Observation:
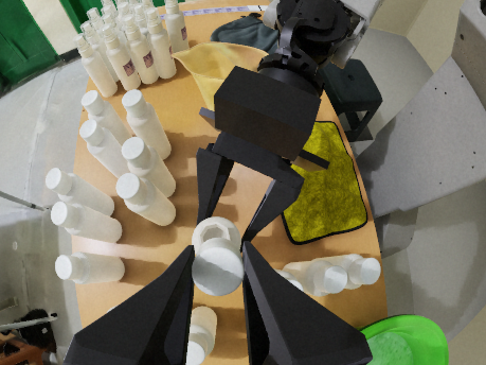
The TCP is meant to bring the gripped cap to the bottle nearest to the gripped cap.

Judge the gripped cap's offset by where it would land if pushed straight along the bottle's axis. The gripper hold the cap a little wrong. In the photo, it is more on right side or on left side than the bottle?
Right side

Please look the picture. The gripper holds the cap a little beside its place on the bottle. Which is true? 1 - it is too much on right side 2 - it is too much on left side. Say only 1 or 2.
1

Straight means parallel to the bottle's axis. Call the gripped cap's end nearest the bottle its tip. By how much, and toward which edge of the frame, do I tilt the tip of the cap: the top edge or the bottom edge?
16° toward the bottom edge

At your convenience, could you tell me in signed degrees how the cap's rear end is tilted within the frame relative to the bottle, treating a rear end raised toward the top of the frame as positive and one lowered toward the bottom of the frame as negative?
-16°

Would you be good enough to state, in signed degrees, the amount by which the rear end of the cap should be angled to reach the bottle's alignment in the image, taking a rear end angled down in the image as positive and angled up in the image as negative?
-16°

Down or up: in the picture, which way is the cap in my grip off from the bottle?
down

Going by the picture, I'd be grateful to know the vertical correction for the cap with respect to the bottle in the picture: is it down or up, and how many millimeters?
Up, 13.0 mm
